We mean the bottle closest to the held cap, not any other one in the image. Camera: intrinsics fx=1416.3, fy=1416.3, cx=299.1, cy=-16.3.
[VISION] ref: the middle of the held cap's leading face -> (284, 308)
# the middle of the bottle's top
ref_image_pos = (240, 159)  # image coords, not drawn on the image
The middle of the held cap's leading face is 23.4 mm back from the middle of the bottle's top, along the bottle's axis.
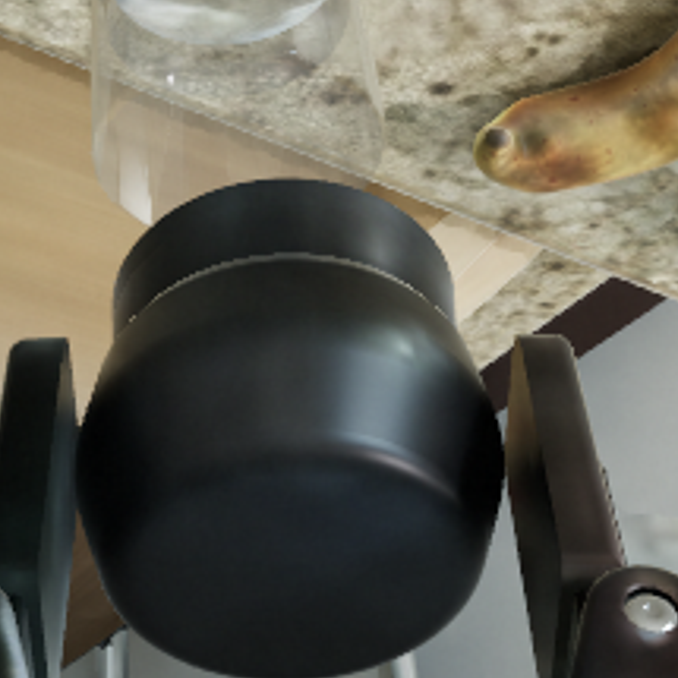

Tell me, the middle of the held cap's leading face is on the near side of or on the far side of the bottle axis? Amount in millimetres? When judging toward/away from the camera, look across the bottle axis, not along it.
far side, 4.5 mm

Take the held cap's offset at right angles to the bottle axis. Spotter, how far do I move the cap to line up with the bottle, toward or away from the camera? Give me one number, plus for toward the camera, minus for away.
+4.5 mm

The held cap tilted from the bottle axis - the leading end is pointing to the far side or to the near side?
far side

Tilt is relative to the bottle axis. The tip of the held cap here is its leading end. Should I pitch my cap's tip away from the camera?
No.

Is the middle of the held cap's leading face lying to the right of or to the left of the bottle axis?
right

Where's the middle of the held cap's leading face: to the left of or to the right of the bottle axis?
right

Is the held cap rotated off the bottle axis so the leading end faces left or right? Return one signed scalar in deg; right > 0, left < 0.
3

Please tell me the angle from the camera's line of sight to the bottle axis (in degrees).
52°

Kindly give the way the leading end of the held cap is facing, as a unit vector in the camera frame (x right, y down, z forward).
[-0.04, -0.53, 0.85]

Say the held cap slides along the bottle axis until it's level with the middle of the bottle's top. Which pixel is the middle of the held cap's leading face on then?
(270, 174)

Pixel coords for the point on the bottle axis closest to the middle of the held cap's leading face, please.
(252, 294)

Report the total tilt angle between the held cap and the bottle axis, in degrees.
13°
